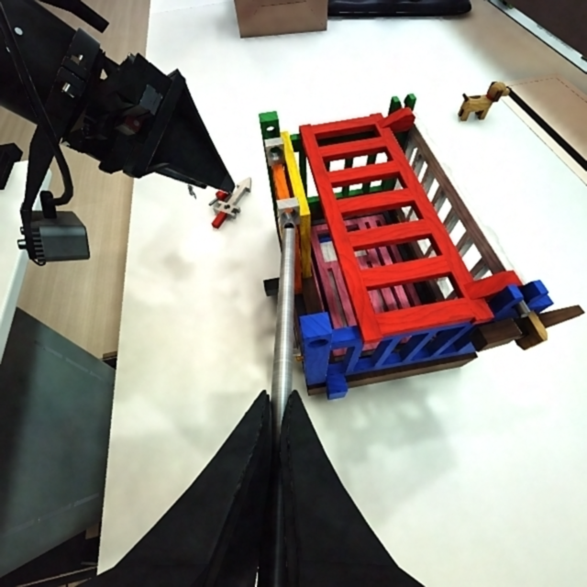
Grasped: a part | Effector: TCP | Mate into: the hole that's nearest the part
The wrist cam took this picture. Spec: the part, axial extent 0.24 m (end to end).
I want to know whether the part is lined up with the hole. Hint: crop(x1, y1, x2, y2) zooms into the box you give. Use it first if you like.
crop(250, 180, 350, 280)
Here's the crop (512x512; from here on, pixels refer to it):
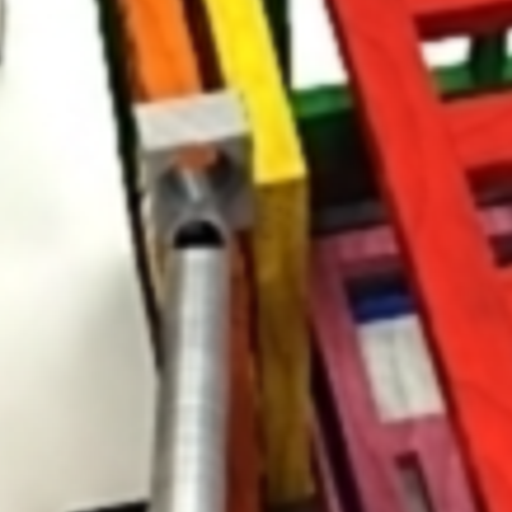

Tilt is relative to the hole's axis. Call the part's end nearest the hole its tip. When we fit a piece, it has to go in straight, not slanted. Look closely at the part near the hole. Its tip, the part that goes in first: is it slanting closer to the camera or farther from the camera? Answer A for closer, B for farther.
B

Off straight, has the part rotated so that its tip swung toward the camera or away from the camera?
Away from the camera

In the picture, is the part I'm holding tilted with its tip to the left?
No

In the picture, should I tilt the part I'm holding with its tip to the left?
Yes

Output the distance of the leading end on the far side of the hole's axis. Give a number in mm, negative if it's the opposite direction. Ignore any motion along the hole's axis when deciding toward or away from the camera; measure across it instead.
3.3

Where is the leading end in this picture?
[200, 216]

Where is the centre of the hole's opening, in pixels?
[201, 181]

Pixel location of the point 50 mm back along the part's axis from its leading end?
[188, 476]

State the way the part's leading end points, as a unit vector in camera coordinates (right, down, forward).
[0.02, -0.72, 0.69]

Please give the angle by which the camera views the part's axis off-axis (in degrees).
32°

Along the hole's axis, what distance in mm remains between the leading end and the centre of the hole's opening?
2.7 mm
